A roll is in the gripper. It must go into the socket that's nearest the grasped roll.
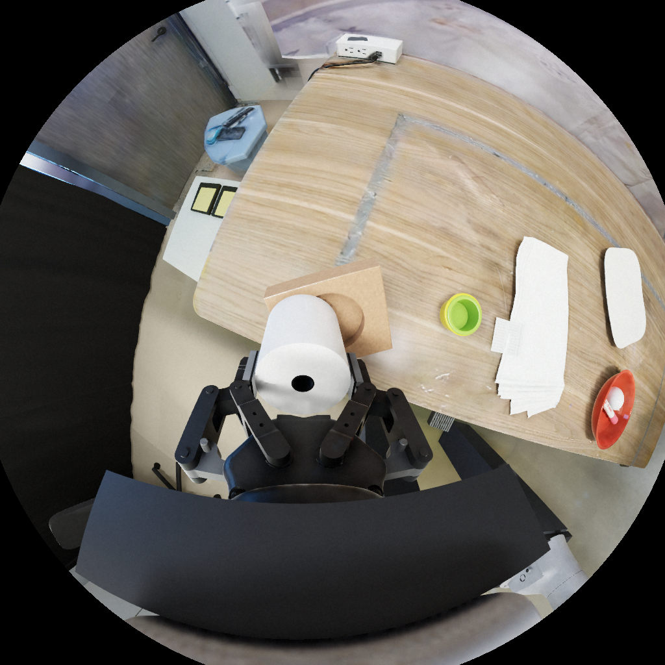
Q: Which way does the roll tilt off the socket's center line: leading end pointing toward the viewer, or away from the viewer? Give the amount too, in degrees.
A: 3.3 deg away

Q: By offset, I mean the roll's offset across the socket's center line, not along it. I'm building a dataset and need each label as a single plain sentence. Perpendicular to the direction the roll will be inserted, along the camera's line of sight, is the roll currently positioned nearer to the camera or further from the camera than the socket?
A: It is positioned nearer to the camera.

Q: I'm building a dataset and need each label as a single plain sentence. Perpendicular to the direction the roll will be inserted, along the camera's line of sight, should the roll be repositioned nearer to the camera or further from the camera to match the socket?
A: It should be repositioned further from the camera.

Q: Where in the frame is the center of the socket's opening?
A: (330, 324)

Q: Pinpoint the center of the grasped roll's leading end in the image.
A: (302, 327)

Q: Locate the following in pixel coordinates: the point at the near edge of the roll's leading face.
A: (298, 294)

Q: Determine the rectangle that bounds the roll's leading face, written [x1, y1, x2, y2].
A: [267, 294, 337, 355]

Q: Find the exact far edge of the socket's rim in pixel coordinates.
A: (331, 351)

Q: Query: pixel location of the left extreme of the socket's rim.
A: (295, 327)

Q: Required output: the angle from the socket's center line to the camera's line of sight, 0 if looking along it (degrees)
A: 33.2

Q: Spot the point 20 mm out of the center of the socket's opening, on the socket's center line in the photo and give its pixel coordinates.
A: (332, 336)

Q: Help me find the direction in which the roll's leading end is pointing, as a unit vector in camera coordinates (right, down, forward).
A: [-0.10, -0.52, 0.85]

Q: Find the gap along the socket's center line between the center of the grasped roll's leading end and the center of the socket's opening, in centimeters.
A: 0.49

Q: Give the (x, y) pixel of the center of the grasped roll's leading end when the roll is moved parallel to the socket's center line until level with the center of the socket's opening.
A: (302, 324)
